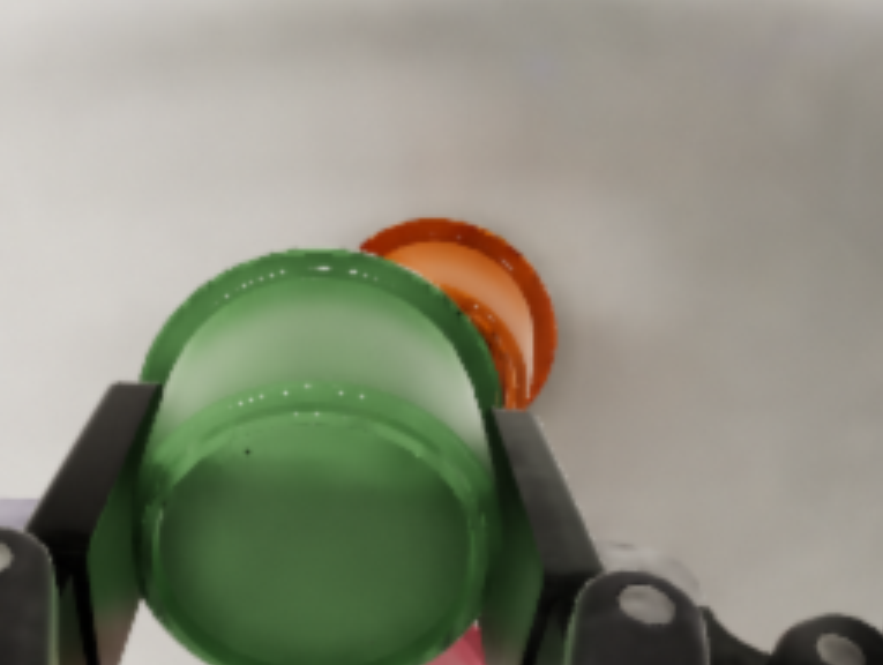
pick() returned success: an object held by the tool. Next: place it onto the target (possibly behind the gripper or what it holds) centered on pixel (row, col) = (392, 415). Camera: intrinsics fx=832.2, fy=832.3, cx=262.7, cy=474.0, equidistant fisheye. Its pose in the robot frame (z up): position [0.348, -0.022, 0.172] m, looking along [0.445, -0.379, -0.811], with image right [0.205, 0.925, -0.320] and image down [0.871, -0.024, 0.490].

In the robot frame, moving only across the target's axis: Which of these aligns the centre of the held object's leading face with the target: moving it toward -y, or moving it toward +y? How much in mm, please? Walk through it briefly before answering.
Move to the right ≈ 11.9 mm, along [0.54, 0.84, 0.00]
Move further from the camera ≈ 3.2 mm, along [0.84, -0.54, 0.00]
y: 11.9 × 0.84 + 3.2 × -0.54 = 8.3 mm
Answer: 8.3 mm +y
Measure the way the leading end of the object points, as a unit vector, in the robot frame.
[-0.03, -0.25, -0.97]
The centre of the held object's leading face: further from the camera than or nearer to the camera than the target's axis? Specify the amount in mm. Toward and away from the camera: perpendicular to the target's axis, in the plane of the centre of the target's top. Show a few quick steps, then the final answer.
Leading end at [319, 423], target at [415, 392]
Gap along the axis ≈ 31.2 mm
Pushed straight on, it lands at [364, 348]
Its miss has a component of 15.9 px nearer to the camera
Scale that way ≈ 4.94 px/mm
Offset = 15.9 / 4.94 = 3.2 mm
Answer: 3.2 mm nearer
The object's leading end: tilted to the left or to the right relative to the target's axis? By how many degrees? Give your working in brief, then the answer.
Leading end at [319, 423]
30 mm back along its center line: [314, 536]
If it were straight, that would be at [253, 534]
The difference has a component of 56.7 px to the right
At about 8.4 px/mm, that's 56.7 / 8.4 = 6.8 mm
Its rear end leans asin(6.8 / 30) = 13° that way, so its leading end points to the left
Answer: 13° left
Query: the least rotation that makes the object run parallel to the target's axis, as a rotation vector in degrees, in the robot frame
[14, -2, 0]
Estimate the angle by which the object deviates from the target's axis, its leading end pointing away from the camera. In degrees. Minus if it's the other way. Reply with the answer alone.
6
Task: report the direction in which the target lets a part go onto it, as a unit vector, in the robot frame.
[0.00, 0.00, -1.00]
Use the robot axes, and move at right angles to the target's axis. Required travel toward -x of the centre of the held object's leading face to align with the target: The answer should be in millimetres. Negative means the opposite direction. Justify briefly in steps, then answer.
Move to the right ≈ 11.9 mm, along [0.54, 0.84, 0.00]
Move further from the camera ≈ 3.2 mm, along [0.84, -0.54, 0.00]
x: 11.9 × 0.54 + 3.2 × 0.84 = 9.1 mm
Answer: -9.1
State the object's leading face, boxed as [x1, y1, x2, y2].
[139, 244, 500, 572]
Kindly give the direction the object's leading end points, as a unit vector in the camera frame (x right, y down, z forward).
[0.08, -0.50, 0.86]
